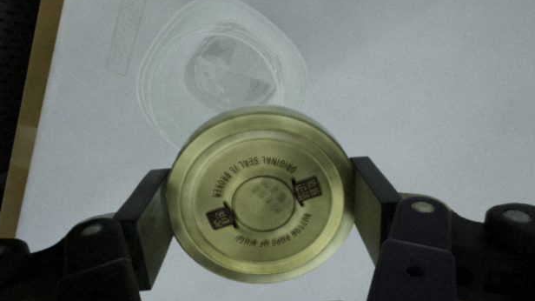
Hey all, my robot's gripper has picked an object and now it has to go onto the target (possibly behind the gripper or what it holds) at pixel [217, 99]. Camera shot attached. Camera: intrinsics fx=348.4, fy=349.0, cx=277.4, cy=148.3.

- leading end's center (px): [262, 191]
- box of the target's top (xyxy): [146, 26, 285, 164]
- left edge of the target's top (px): [145, 100]
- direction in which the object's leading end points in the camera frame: [-0.05, -0.35, 0.94]
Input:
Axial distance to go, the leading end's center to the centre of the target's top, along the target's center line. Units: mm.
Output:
Unclear when looking along the axis: probably 16 to 32 mm. A look from the side would settle it.
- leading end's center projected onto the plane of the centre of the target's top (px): [261, 168]
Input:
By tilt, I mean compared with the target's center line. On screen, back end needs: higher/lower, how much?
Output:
Higher, 4°
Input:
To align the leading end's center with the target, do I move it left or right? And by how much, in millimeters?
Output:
left, 17.9 mm
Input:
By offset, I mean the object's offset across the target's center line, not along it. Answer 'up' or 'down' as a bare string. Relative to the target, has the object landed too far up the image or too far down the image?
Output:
down
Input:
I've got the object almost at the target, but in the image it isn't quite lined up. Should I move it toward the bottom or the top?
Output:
top
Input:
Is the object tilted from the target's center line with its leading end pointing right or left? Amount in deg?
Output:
0 deg
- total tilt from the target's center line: 4 deg
